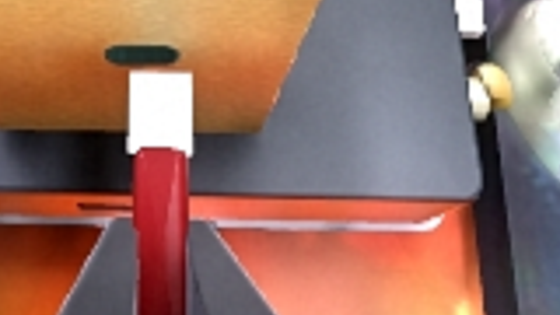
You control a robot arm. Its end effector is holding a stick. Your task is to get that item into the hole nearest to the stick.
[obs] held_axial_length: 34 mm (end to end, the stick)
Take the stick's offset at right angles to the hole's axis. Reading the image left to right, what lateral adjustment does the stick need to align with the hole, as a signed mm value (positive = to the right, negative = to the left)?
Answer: -2.4 mm
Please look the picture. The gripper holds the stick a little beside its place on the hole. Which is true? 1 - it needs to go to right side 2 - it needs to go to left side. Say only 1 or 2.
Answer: 2
